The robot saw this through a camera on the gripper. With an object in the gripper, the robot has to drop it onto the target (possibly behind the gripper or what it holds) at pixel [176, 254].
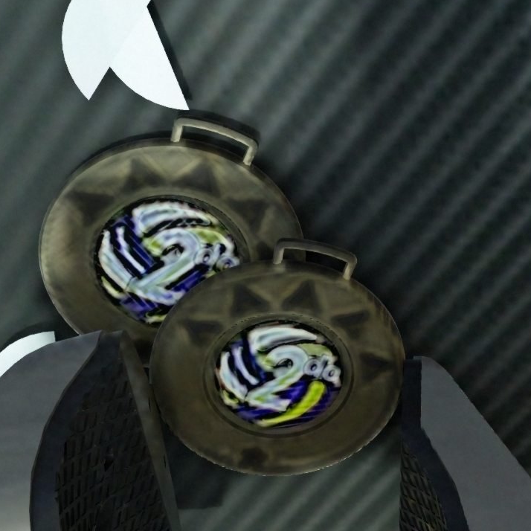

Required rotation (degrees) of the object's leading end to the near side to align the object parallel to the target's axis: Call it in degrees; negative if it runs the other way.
1
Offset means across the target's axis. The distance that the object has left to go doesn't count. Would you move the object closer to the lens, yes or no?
Yes
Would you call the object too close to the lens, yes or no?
No
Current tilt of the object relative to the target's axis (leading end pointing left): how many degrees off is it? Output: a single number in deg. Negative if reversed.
1
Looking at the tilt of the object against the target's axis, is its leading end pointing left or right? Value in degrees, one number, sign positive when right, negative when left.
-1
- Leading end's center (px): (281, 359)
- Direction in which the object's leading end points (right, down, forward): [-0.06, -0.37, 0.93]
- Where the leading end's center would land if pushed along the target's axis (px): (282, 354)
